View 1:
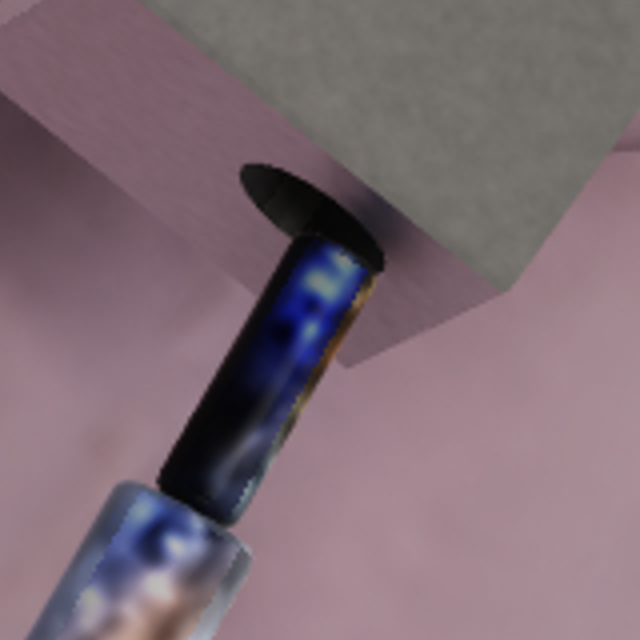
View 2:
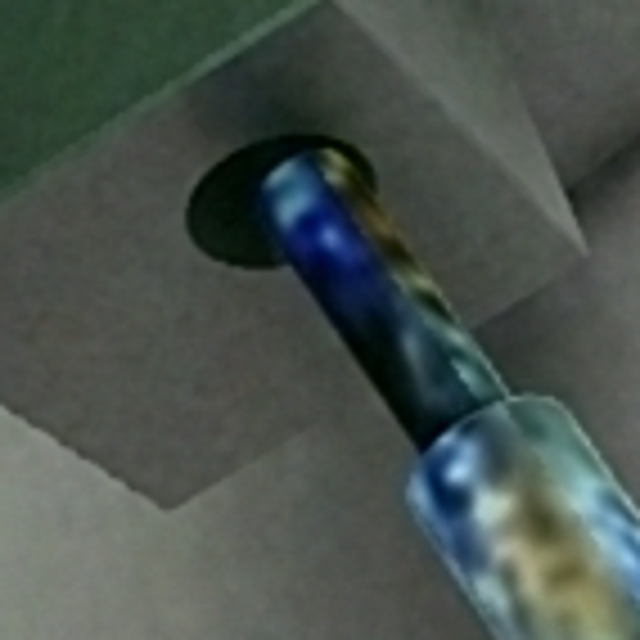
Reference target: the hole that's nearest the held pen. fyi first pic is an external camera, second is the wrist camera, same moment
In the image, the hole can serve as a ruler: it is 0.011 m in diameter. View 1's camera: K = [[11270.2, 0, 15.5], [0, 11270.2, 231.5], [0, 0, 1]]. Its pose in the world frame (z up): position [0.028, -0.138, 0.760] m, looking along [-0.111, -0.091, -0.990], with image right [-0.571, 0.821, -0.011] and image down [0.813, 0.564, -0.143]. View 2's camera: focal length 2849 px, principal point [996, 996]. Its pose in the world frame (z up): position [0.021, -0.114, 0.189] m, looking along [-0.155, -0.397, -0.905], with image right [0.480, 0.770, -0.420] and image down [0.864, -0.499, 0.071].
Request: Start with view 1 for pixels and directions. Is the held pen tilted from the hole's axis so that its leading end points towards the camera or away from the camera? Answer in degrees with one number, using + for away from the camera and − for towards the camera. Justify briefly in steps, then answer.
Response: If it were straight, the held pen would be seen about 71° from end-on
It's seen about 85° from end-on
Its rear end leans 85 - 71 = 14° away from the camera, so its leading end points towards the camera
Final answer: -14
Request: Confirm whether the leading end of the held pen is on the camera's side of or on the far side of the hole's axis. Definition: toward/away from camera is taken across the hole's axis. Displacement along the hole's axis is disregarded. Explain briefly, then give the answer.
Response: View 1: leading end at [341, 248], hole at [312, 219]
View 2: leading end at [295, 177], hole at [282, 203]
Let g be the gap along the axis, d the offset away from view 1's camera, and s the offset to the right in view 1
s ≈ 2.6 mm
In view 1 it looks 0.4 mm out along the axis: 0.95 g + 0.32 d = 0.4
In view 2 it looks 1.2 mm across the axis (right is positive): 0.48 d + 0.88 s = 1.2
Solving: g = 1.2 mm, d = -2.3 mm
Final answer: Camera's side
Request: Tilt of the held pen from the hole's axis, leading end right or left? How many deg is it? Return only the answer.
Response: Left, 6°
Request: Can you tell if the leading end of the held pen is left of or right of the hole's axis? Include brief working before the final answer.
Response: Leading end at [341, 248], hole at [312, 219]
Gap along the axis ≈ 1.1 mm
Pushed straight in, it lands at [352, 234]
Its miss has a component of 40.7 px right
Scale that way ≈ 15.87 px/mm
Offset = 40.7 / 15.87 = 2.6 mm
Final answer: Right
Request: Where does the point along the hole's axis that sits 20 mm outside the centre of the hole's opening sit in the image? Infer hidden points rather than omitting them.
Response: [135, 464]
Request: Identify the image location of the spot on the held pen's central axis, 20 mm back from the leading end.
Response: [184, 523]
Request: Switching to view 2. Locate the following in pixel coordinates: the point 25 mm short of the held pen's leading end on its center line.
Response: [536, 530]
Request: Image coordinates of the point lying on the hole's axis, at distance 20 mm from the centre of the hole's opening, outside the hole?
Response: [392, 484]
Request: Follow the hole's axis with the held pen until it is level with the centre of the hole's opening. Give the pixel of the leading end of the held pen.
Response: [289, 161]
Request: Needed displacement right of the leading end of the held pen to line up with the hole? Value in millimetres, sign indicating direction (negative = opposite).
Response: -1.2
